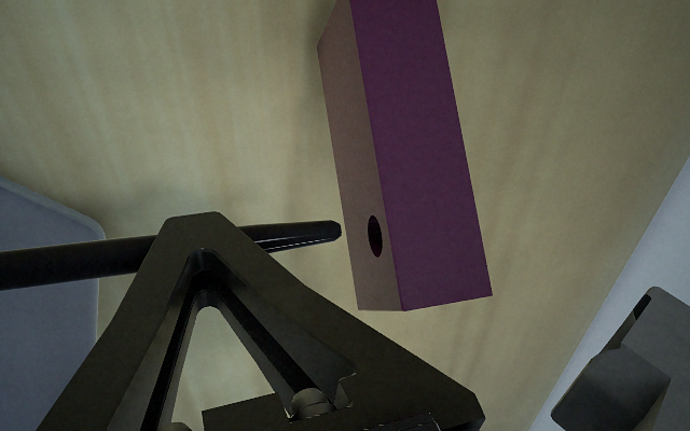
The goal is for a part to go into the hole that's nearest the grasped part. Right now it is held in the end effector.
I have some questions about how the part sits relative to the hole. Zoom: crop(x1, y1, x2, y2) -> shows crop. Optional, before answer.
crop(210, 120, 420, 330)
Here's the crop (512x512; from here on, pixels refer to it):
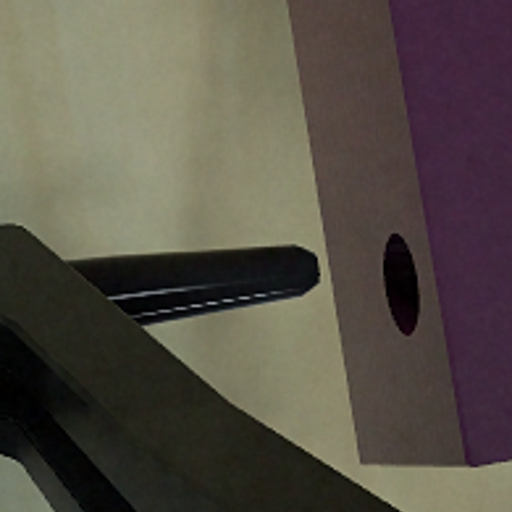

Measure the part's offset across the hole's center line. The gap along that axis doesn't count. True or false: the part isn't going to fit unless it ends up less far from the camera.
False

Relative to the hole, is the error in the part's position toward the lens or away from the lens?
Toward the lens
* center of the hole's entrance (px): (400,284)
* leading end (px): (315,268)
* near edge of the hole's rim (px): (418,282)
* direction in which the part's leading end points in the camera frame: [0.96, -0.11, 0.27]
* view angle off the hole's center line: 71.2°
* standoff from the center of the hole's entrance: 11 mm
